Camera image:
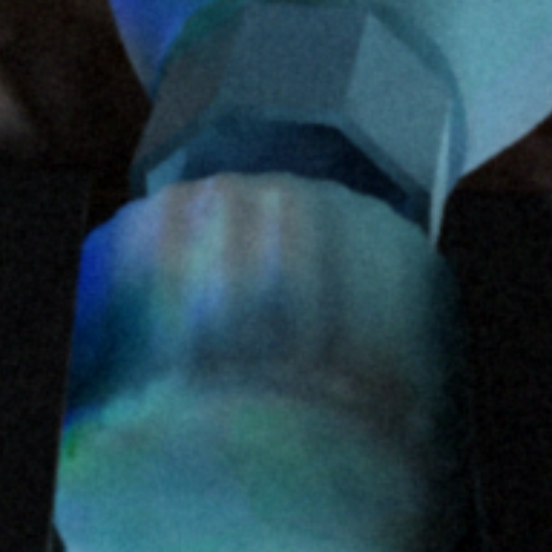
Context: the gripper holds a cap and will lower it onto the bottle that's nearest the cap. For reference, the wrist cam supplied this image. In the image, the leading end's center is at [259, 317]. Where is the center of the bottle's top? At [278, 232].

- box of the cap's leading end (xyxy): [53, 168, 464, 451]
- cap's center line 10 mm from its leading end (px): [257, 415]
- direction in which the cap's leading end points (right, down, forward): [0.04, -0.68, 0.73]
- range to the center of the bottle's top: 20.4 cm
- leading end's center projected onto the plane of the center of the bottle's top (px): [286, 215]
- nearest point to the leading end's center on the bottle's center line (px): [250, 335]
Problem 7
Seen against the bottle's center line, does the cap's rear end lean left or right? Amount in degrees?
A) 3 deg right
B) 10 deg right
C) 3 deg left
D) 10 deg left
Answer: B
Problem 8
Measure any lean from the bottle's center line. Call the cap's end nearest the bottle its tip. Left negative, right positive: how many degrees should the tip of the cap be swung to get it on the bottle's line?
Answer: 10°
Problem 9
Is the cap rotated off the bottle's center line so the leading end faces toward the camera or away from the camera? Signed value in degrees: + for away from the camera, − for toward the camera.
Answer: -7
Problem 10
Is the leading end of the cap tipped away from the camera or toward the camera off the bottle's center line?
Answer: toward
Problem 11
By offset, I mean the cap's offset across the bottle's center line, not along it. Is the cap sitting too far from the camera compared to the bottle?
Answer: No
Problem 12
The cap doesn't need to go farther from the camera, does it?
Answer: Yes, it does.
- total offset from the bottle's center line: 2 mm
